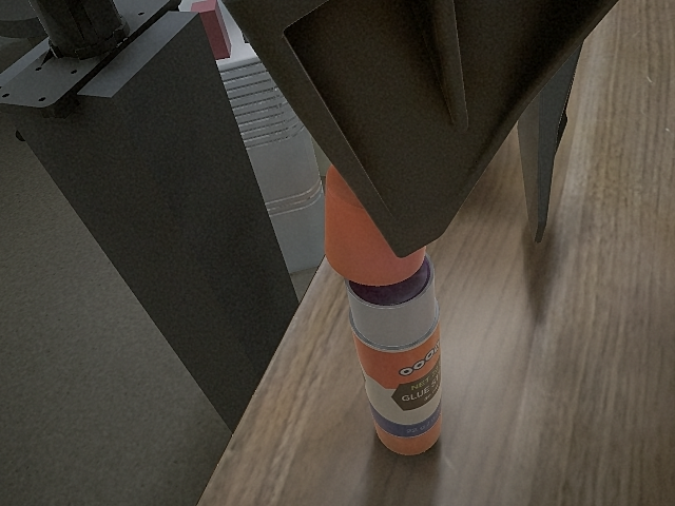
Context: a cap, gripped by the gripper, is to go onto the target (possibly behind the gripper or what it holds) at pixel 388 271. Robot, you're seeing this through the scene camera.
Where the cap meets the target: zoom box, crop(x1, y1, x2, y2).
crop(250, 160, 470, 380)
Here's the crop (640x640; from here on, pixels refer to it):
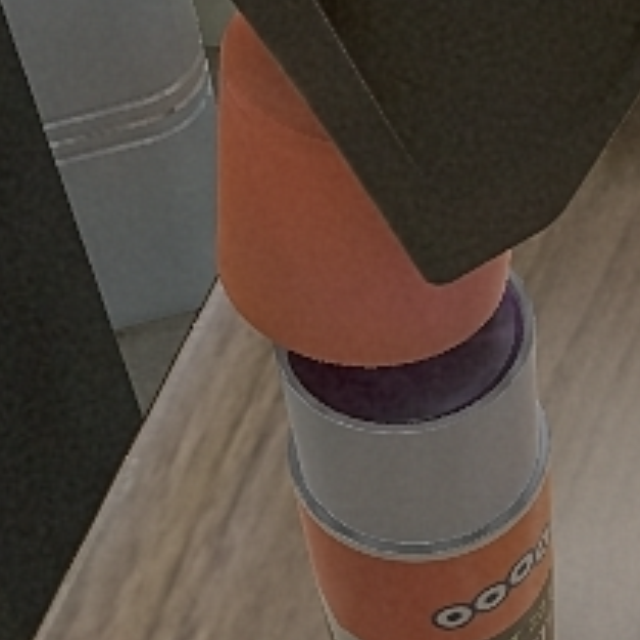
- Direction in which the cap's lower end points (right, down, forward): [-0.01, 0.71, 0.71]

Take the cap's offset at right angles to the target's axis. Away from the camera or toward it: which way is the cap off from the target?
away

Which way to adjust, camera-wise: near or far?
Near.
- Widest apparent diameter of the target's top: 262 px
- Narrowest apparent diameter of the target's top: 203 px
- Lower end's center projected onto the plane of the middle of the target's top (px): (366, 293)
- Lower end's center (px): (361, 258)

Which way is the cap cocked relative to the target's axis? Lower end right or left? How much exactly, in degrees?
Left, 9°
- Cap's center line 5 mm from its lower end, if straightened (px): (356, 222)
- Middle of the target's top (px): (402, 324)

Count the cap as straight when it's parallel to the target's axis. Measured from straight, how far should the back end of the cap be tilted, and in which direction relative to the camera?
3°, toward the camera

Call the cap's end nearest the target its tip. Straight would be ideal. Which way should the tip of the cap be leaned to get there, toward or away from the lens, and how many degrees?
Away from the lens, 3°
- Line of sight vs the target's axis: 39°
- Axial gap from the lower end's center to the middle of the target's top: 0.50 cm
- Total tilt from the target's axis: 10°
